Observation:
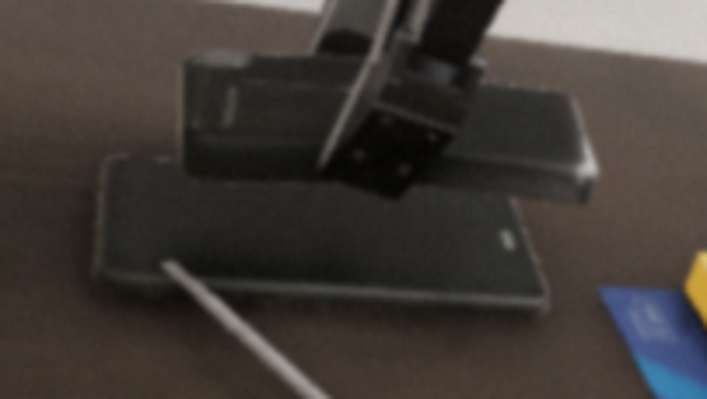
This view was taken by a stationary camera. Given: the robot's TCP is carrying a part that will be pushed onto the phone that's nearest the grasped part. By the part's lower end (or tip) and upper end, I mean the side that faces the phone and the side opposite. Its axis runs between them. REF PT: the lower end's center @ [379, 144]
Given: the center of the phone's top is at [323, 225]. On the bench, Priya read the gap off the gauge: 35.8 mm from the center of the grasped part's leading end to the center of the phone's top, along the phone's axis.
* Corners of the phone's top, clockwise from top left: [103, 151], [510, 186], [555, 304], [94, 273]
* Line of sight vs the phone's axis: 56°
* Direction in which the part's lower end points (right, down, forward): [-0.11, 0.83, 0.55]
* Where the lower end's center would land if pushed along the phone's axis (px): [360, 234]
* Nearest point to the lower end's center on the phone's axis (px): [340, 135]
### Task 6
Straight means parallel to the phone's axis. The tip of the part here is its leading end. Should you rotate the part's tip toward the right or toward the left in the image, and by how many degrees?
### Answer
Toward the left, 5°
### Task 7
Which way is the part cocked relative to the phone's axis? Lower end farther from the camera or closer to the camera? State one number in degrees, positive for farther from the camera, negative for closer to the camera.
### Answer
0
